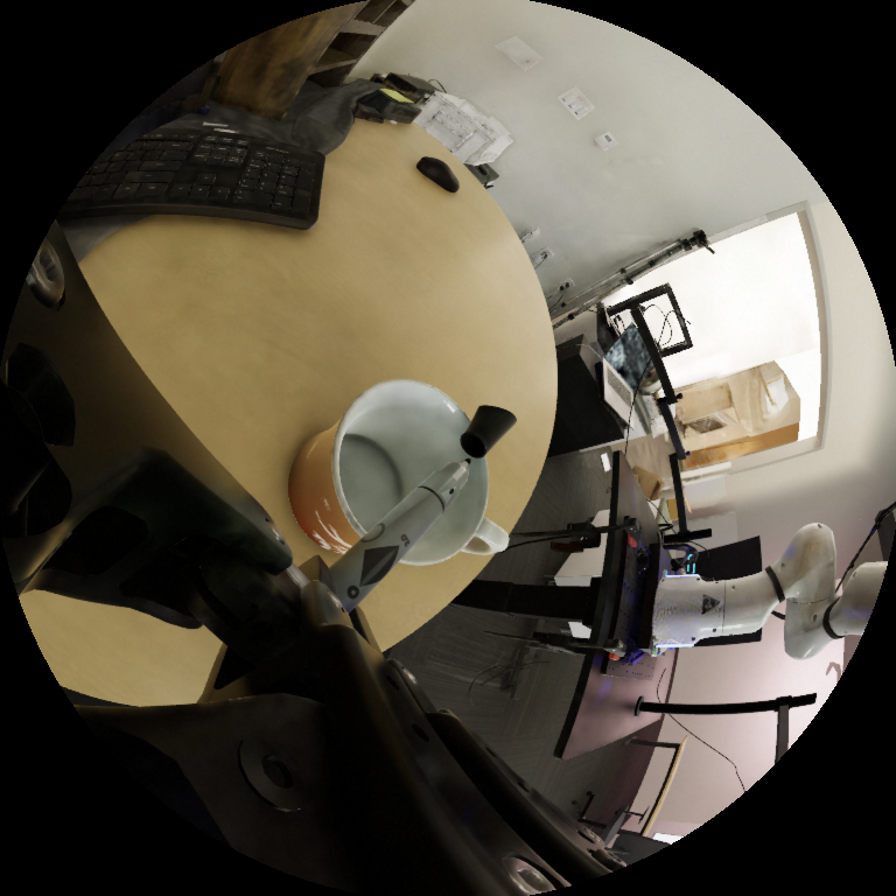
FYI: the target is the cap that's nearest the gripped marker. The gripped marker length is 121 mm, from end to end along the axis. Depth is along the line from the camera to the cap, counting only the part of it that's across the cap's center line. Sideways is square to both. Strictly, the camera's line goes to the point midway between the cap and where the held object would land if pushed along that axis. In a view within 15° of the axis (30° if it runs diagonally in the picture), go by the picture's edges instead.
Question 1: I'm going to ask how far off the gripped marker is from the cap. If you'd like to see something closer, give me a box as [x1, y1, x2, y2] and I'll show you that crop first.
[420, 400, 540, 520]
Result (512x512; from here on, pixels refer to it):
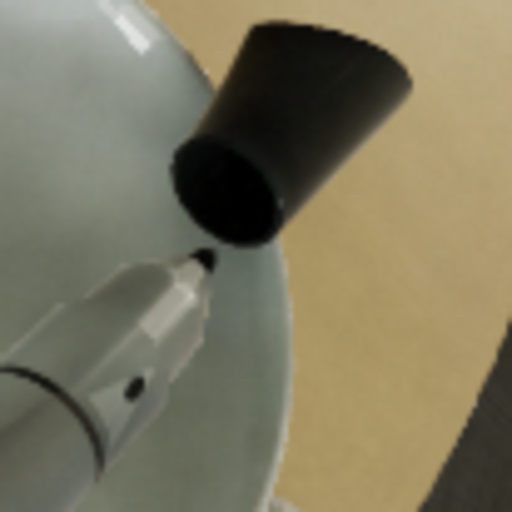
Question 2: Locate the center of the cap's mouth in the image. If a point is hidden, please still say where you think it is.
(225, 193)
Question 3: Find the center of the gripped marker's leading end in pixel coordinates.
(216, 247)
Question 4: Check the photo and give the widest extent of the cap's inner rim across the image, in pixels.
114 px
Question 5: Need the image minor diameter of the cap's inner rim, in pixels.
78 px
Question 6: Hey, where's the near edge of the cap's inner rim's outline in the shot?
(254, 163)
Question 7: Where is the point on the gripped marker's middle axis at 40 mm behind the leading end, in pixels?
(15, 453)
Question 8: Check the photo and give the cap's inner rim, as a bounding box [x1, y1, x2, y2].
[177, 143, 275, 241]
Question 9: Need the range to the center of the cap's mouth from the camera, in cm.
16.3 cm
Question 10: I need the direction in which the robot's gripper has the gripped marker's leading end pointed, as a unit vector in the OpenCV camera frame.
[0.52, -0.46, 0.72]
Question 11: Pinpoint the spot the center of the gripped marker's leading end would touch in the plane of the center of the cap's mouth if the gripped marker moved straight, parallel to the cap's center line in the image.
(262, 200)
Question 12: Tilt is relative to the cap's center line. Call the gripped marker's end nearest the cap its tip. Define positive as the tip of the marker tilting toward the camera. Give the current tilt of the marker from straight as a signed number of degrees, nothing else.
-6
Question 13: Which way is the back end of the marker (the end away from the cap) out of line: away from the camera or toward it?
Toward it
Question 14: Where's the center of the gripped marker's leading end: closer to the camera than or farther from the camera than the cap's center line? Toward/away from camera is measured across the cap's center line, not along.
Closer
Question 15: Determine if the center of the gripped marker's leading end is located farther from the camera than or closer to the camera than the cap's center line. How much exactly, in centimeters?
Closer, 0.36 cm
